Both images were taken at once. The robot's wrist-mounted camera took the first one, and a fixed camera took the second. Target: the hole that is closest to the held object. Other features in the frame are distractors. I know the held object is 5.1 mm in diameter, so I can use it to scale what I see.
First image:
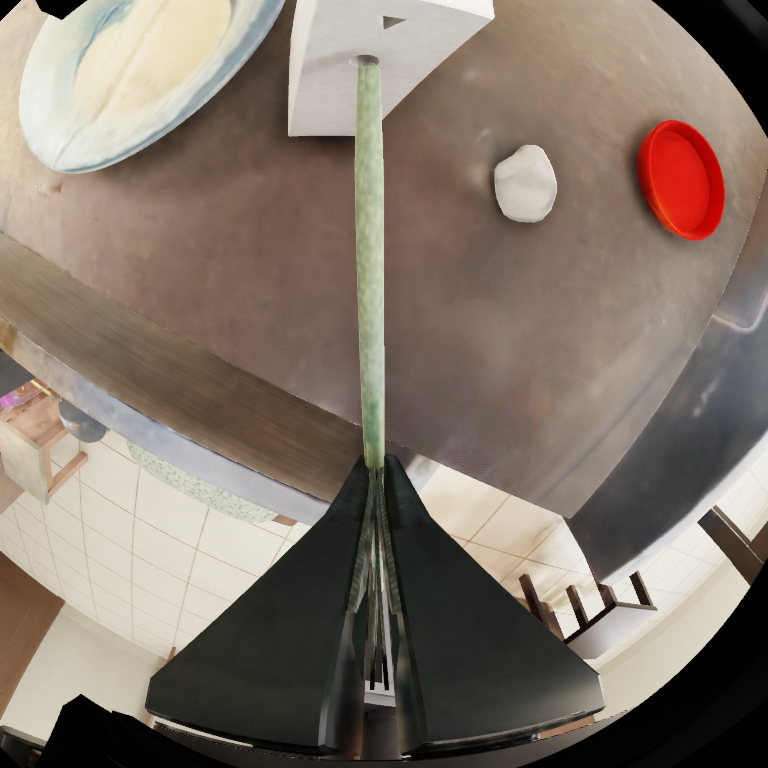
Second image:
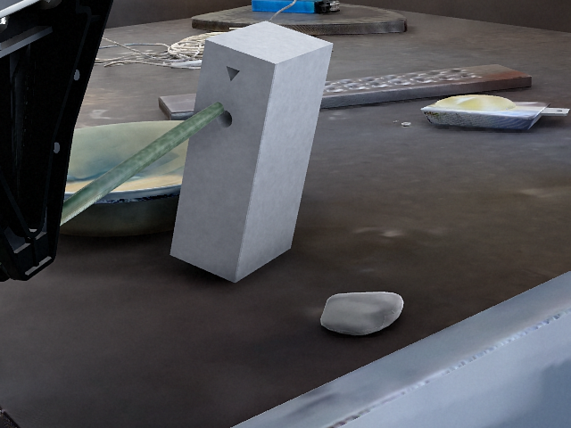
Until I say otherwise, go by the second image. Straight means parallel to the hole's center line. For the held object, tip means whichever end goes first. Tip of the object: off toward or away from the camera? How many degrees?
Toward, 4°
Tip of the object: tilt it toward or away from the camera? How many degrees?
Away, 4°
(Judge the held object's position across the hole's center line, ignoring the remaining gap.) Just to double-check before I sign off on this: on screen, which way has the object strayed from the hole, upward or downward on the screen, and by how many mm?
Upward, 4 mm
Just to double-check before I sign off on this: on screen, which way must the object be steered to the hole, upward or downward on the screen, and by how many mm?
Downward, 4 mm
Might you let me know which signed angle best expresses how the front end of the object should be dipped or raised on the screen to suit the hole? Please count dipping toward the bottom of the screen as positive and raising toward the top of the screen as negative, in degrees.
+8°
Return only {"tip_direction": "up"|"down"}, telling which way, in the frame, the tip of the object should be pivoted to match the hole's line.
{"tip_direction": "down"}
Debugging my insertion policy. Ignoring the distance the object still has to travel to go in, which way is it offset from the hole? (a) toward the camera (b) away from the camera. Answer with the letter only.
a
